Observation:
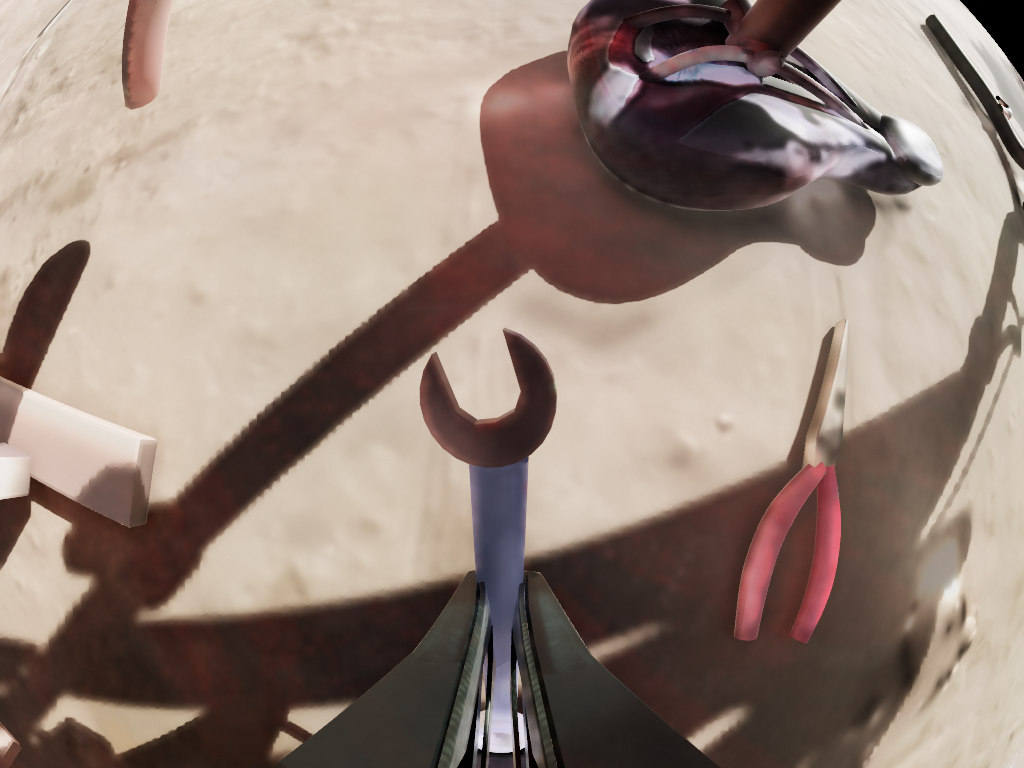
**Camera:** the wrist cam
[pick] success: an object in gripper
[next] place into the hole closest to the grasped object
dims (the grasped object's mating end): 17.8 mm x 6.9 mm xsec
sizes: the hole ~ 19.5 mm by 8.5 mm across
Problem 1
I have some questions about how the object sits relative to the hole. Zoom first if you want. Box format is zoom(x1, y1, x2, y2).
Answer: zoom(410, 588, 590, 768)
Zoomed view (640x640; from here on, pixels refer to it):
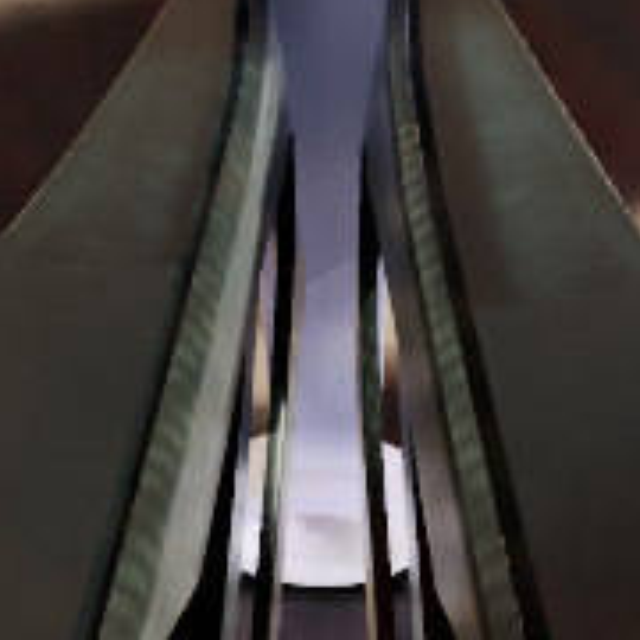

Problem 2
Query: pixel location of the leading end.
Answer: (321,555)

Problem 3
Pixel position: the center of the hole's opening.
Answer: (316,552)

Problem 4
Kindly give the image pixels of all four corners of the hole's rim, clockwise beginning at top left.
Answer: (206,508), (423,514), (429,593), (205,589)

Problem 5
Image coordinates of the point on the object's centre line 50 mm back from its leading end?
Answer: (311,233)

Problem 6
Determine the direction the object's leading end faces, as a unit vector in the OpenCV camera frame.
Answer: [0.00, 0.94, 0.34]

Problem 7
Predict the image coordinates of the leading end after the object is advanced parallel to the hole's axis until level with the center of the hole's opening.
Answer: (317,570)

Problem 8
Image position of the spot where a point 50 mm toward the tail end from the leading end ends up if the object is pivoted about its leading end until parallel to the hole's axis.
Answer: (402,242)

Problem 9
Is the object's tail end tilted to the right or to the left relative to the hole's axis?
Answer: left

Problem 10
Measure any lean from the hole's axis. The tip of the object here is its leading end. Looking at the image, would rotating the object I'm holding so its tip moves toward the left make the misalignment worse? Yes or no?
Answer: No

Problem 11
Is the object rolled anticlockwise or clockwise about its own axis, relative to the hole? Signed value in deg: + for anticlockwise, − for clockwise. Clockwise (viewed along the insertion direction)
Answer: -3

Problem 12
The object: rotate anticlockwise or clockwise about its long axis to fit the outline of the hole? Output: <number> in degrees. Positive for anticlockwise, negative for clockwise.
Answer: 3

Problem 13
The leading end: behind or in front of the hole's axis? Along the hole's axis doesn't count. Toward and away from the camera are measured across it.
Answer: in front

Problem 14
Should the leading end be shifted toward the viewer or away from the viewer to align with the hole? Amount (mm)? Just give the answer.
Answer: away, 1.8 mm
